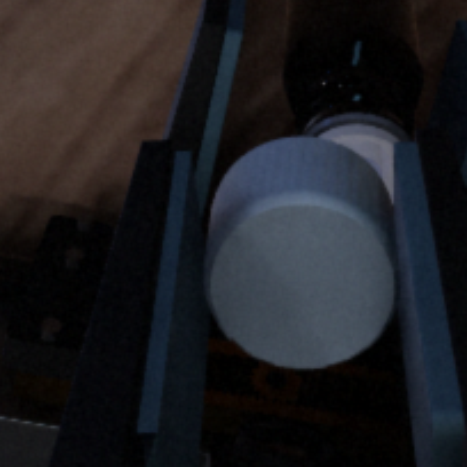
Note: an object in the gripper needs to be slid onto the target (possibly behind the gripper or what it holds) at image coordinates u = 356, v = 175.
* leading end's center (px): (302, 219)
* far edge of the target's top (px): (356, 215)
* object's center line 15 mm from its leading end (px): (302, 283)
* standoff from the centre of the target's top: 9.1 mm
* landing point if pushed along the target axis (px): (303, 174)
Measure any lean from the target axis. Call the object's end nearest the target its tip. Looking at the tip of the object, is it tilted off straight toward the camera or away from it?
Away
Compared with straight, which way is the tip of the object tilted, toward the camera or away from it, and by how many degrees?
Away from the camera, 15°
